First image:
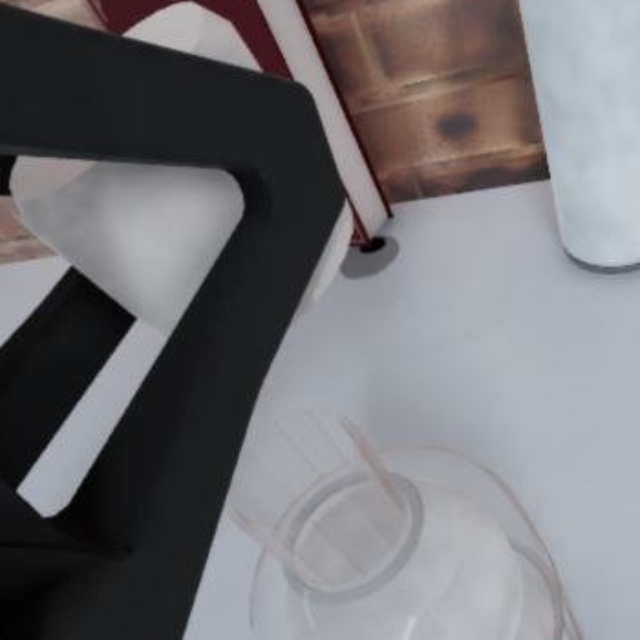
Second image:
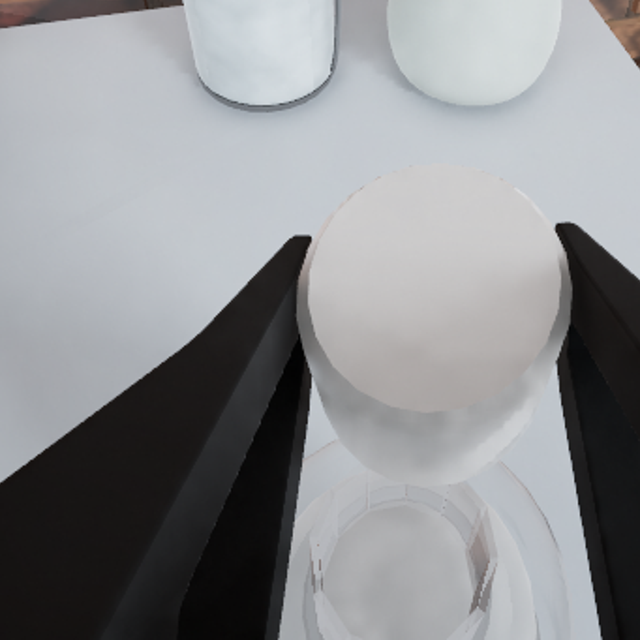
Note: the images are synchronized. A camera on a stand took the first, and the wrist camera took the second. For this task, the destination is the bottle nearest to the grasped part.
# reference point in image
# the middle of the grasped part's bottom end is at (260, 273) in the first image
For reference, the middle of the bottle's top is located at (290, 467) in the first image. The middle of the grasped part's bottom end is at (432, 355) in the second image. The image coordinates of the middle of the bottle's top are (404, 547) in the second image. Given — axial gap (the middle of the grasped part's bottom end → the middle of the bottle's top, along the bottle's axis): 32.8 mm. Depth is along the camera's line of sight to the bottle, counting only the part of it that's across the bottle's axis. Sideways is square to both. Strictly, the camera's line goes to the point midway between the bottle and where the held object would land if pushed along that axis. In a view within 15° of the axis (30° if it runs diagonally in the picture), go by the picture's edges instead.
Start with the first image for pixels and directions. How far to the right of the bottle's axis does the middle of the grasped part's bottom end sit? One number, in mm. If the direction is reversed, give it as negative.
+17.9
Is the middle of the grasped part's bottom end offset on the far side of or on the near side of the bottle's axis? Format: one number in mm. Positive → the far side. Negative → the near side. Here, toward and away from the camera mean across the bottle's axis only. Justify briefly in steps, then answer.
The first image: lower end at (260, 273), bottle at (290, 467)
The second image: lower end at (432, 355), bottle at (404, 547)
Let g be the gap along the axis, d the offset away from the first image's camera, and s the offset to the right in the first image
s ≈ 17.9 mm
In the first image it looks 27.2 mm out along the axis: 0.76 g + 0.64 d - 0.06 s = 27.2
In the second image it looks 0.0 mm across the axis (right is positive): -0.96 d + 0.27 s = 0.0
Solving: g = 33.0 mm, d = 5.0 mm
Answer: +5.0
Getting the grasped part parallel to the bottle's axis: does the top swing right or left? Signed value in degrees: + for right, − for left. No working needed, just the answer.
+9
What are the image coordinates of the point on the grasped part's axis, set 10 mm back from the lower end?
(214, 224)
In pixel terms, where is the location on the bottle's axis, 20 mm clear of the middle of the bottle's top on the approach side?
(230, 402)
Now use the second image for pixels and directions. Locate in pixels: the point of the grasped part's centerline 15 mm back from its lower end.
(433, 319)
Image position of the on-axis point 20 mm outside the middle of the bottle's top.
(409, 508)
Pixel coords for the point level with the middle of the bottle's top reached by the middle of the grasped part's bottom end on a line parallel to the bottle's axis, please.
(420, 438)
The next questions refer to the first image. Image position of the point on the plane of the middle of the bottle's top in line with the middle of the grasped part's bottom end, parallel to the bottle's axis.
(349, 404)
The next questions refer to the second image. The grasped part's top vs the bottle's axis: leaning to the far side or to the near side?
Near side
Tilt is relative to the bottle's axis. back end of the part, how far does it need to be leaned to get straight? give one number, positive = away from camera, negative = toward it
+9°
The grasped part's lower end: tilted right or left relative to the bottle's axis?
Right
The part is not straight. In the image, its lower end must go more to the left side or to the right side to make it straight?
left
